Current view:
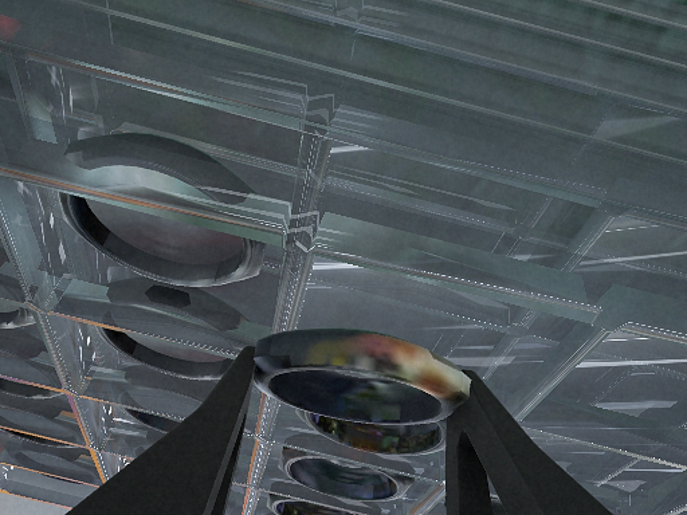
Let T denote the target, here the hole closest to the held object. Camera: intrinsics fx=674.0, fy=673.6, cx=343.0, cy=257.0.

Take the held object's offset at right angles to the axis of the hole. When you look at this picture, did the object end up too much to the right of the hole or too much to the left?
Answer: left
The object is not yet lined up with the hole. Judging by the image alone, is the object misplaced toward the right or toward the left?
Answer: Toward the left
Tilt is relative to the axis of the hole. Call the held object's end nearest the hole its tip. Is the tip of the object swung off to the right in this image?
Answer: No.
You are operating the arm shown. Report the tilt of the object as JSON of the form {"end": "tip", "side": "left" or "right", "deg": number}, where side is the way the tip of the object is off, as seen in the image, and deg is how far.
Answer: {"end": "tip", "side": "left", "deg": 3}
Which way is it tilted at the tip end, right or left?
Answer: left
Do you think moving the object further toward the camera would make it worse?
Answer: Yes
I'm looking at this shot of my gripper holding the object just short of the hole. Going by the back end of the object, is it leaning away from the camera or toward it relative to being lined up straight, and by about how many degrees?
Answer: Away from the camera, 10°
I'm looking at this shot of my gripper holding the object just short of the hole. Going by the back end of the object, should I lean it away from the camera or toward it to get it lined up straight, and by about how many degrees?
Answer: Toward the camera, 10°
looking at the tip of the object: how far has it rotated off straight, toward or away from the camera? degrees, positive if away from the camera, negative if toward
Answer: -10°
